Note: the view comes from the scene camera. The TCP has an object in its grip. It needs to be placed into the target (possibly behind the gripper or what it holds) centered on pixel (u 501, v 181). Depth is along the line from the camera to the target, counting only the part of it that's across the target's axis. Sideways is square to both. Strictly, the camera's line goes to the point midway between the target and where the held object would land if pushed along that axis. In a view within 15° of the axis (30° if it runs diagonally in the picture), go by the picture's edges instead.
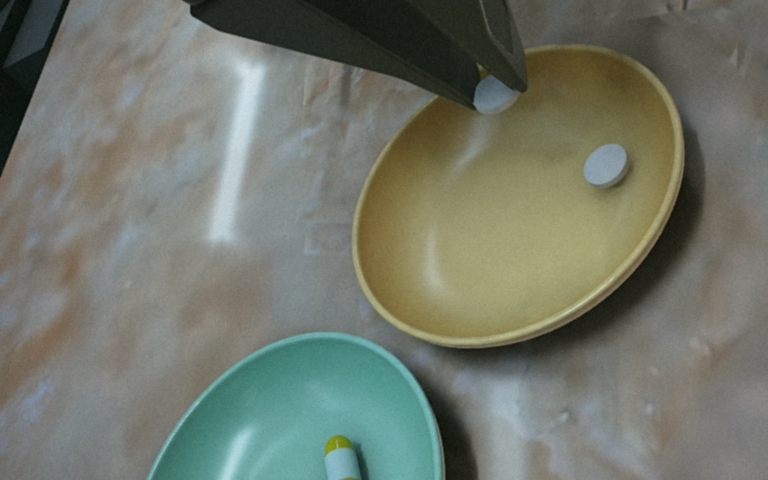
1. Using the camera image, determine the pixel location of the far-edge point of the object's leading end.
(490, 86)
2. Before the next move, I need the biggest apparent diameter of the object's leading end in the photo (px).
51
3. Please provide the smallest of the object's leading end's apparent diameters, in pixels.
31
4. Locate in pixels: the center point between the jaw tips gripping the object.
(496, 81)
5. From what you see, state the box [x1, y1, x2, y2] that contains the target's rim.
[357, 48, 673, 336]
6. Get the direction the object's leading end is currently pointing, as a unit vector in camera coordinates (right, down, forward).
[0.50, 0.55, 0.67]
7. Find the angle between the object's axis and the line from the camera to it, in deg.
51
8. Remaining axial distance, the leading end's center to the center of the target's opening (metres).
0.0215 m
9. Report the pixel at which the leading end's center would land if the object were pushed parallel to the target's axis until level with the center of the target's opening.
(534, 147)
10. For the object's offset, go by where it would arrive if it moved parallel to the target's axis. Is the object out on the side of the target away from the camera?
Yes
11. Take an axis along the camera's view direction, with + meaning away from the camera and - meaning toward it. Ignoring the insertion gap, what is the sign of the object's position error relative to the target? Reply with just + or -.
+
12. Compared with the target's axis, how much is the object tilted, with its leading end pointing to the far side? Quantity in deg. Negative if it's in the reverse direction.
-1
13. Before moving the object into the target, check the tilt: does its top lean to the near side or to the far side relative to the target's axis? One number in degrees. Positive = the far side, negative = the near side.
+1
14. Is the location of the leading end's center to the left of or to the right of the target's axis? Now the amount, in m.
0.0128 m right
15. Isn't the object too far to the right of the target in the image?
Yes
